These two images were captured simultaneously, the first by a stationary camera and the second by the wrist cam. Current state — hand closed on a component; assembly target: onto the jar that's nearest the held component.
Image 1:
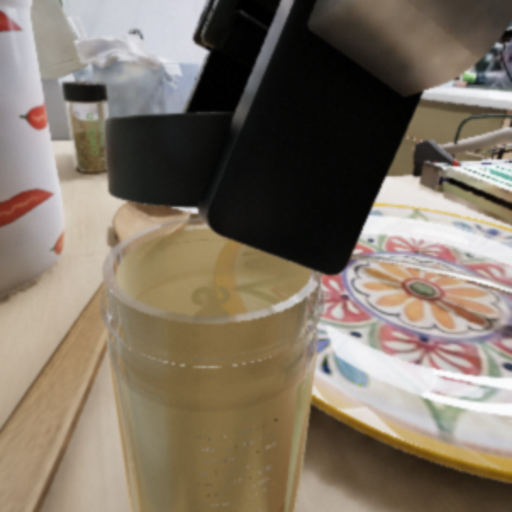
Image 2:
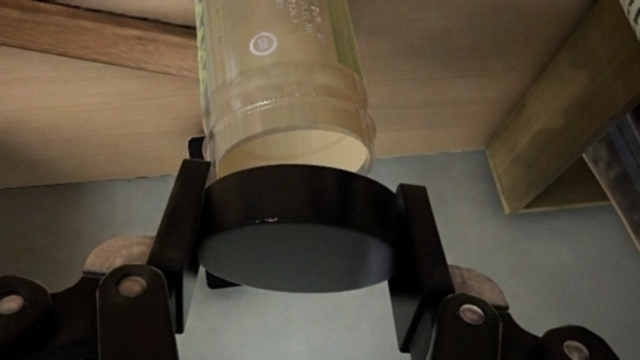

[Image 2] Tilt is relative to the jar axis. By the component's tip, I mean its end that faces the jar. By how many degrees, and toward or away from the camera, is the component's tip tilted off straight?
3 degrees, away from the camera.
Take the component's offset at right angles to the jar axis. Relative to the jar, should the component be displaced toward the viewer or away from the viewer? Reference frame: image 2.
Away from the viewer
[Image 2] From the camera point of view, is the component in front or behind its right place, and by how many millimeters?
In front, 5.4 mm
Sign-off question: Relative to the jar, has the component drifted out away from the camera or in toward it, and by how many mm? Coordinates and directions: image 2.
In toward the camera, 5.4 mm
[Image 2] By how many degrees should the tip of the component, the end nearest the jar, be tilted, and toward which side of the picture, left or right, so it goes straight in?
10° to the left
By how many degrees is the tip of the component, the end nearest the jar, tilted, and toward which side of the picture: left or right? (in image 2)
10° to the right
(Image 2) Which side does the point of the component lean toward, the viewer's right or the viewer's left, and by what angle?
The viewer's right, 10°
